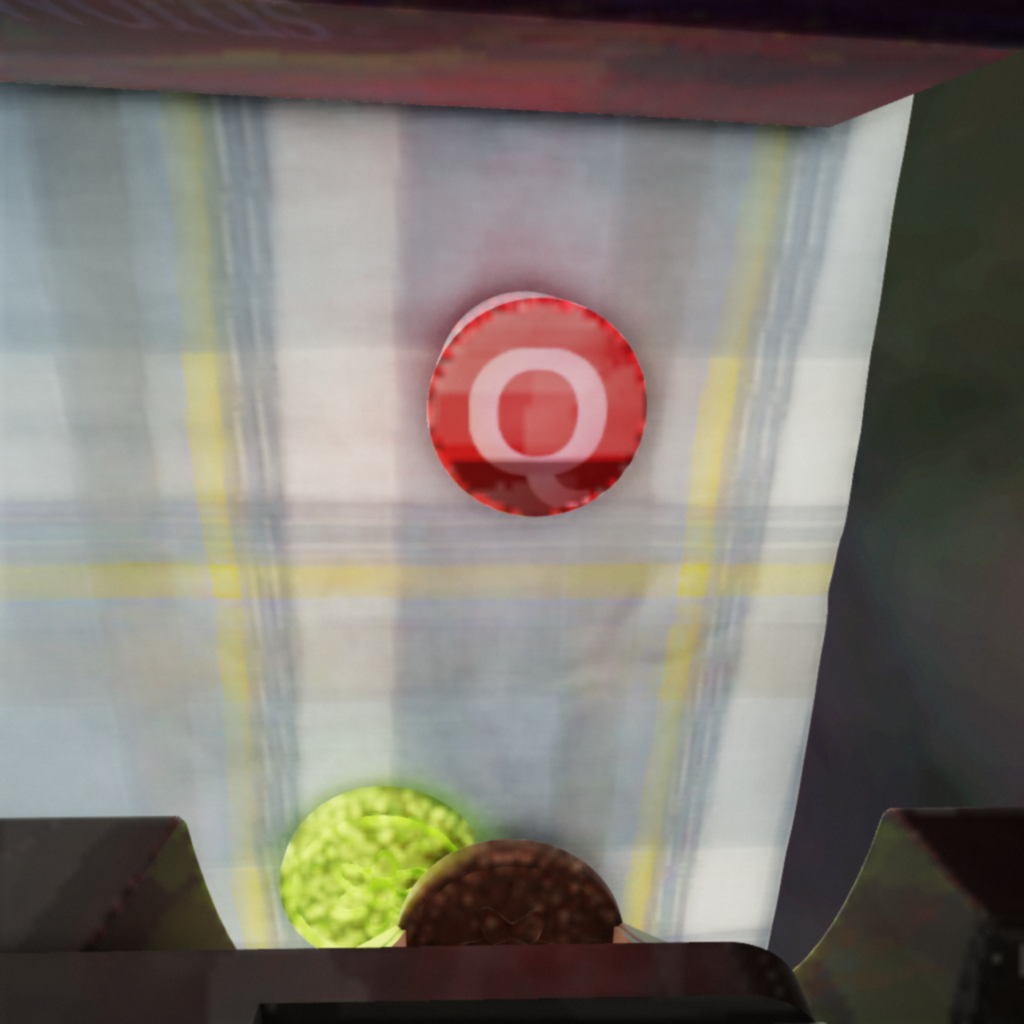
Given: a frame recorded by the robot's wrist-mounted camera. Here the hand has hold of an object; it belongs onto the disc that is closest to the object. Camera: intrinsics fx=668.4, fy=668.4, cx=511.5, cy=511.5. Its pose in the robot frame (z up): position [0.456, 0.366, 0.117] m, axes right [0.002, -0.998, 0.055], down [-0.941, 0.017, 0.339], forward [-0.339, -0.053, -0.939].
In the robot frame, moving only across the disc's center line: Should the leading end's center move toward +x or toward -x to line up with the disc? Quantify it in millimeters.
5 mm +x
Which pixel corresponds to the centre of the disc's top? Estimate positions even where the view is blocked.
(379, 891)
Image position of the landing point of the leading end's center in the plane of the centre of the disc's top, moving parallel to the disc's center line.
(508, 904)
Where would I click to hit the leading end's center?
(509, 932)
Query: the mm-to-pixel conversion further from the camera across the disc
3.4
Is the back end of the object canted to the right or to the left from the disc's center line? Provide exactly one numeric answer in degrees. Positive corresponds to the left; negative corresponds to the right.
+1.5
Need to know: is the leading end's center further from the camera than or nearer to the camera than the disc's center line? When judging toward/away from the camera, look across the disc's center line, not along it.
further
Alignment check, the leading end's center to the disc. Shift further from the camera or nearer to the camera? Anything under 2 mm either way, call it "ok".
nearer
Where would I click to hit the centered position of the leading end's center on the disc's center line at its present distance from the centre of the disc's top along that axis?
(375, 920)
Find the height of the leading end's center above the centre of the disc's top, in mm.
7
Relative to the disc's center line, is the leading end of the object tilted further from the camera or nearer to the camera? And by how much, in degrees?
13.3° further
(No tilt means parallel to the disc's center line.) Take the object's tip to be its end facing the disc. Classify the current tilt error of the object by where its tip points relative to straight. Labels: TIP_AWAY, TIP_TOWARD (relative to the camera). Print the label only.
TIP_AWAY
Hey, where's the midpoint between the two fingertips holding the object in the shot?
(504, 943)
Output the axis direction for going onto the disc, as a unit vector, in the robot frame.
[0.00, 0.00, -1.00]
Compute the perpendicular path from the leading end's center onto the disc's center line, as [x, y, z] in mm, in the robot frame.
[5.5, 28.0, 0.0]
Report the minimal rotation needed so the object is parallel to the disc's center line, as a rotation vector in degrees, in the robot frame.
[1, -13, 0]
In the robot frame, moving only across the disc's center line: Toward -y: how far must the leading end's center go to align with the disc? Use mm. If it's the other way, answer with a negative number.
-28
